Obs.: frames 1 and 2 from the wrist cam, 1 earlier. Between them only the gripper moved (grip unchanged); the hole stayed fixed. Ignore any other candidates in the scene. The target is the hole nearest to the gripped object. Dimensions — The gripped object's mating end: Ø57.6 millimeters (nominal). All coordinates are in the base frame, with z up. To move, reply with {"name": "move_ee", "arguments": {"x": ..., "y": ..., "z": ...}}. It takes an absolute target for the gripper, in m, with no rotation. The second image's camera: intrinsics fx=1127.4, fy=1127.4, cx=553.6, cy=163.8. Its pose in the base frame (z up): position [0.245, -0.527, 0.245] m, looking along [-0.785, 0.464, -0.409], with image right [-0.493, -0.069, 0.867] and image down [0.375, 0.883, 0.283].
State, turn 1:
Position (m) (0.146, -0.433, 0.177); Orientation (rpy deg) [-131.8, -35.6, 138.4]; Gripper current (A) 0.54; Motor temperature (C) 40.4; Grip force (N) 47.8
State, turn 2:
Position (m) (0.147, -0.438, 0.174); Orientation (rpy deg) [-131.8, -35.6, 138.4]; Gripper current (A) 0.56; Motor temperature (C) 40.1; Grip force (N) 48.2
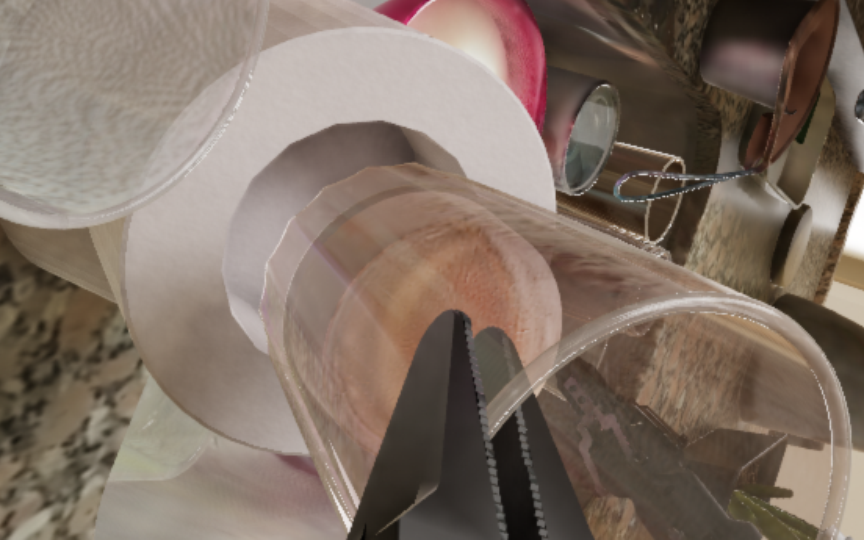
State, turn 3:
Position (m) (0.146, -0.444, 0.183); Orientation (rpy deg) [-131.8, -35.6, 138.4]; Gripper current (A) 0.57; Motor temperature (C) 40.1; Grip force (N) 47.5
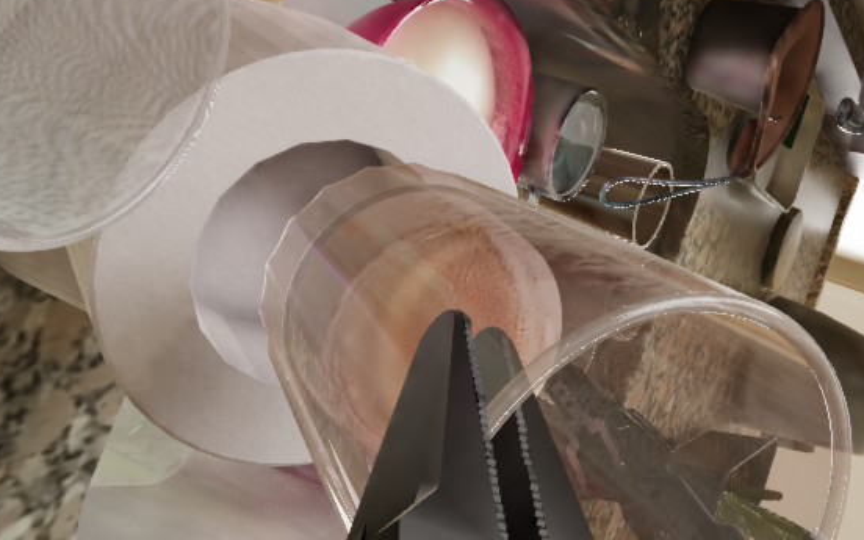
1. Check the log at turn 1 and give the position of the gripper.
(0.146, -0.433, 0.177)
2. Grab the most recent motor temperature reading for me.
40.1 C
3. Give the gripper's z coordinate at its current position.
0.183 m
